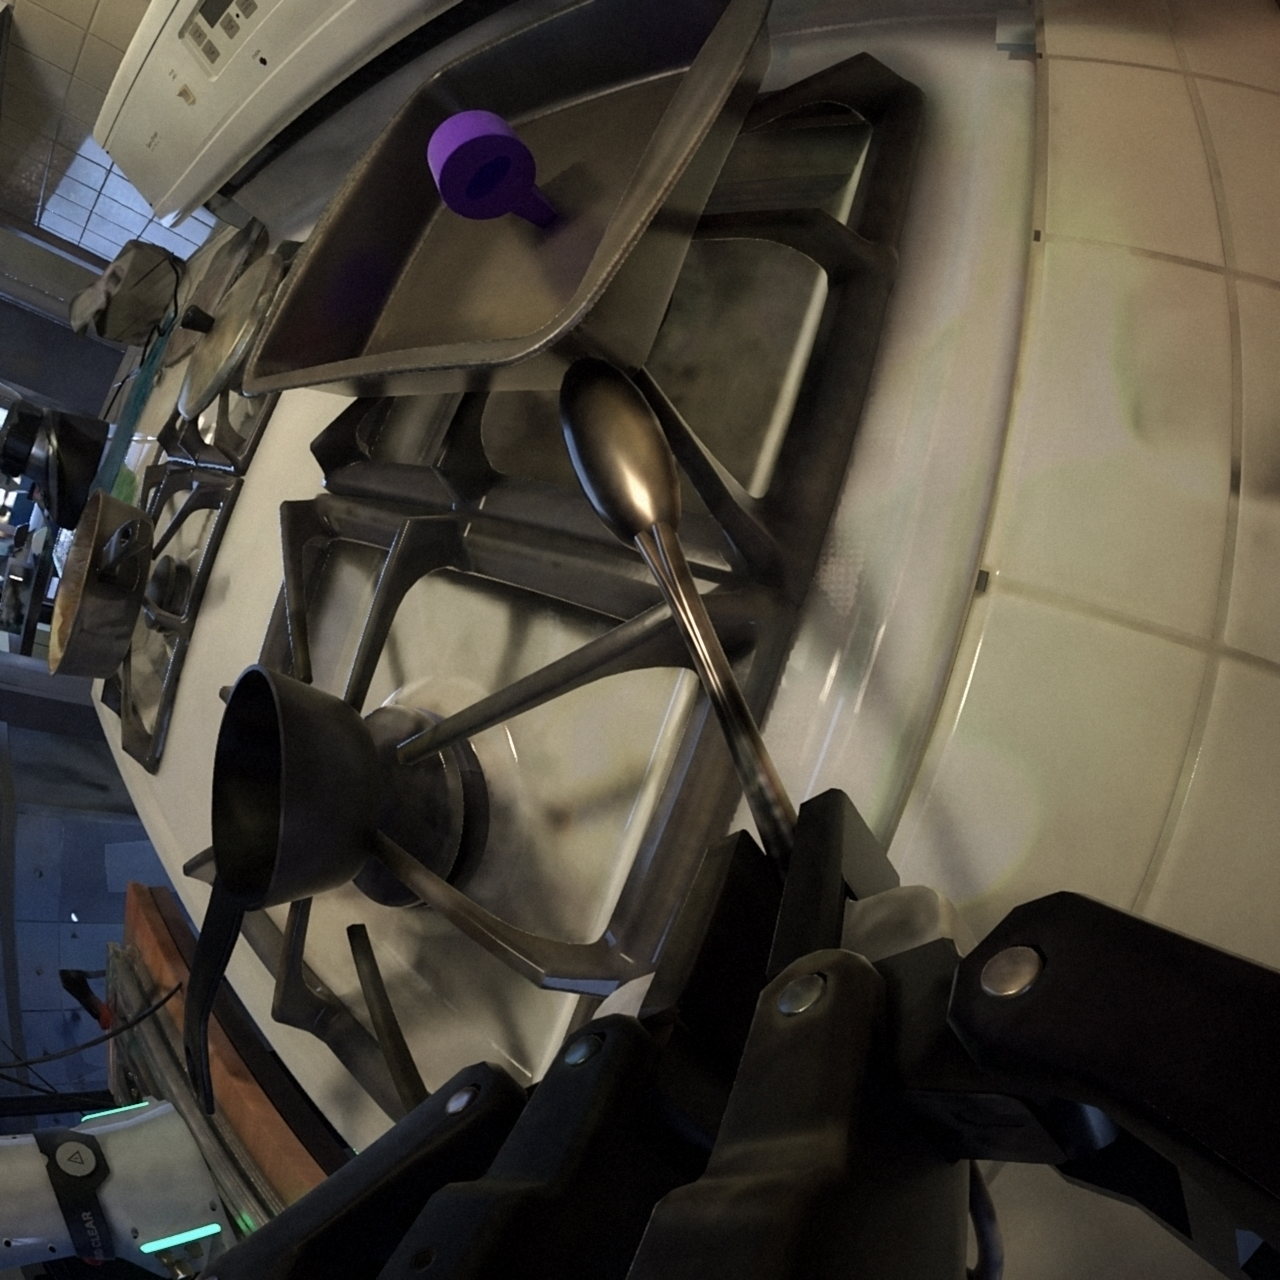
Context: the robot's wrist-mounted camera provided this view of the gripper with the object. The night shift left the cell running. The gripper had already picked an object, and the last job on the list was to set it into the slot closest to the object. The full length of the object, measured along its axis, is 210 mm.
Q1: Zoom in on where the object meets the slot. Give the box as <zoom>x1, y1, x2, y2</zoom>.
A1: <zoom>280, 130, 910, 760</zoom>
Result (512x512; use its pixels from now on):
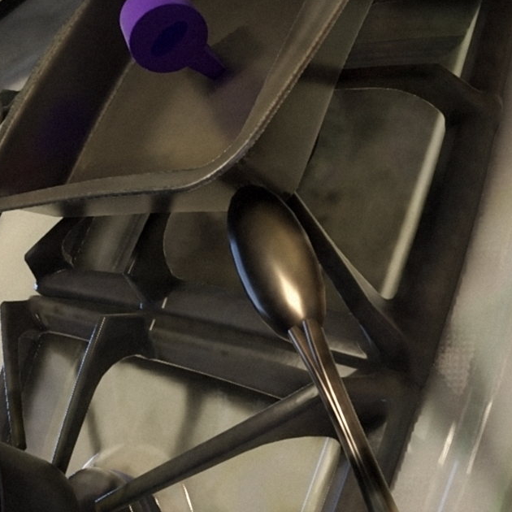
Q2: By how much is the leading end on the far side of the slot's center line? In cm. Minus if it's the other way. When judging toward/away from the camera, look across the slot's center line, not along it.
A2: 0.02
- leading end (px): [239, 189]
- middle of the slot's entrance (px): [169, 39]
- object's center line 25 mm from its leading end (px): [265, 243]
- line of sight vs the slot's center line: 23°
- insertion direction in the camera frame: [-0.35, -0.84, 0.41]
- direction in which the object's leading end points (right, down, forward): [-0.35, -0.84, 0.42]
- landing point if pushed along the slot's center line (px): [163, 42]
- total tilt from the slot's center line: 0°
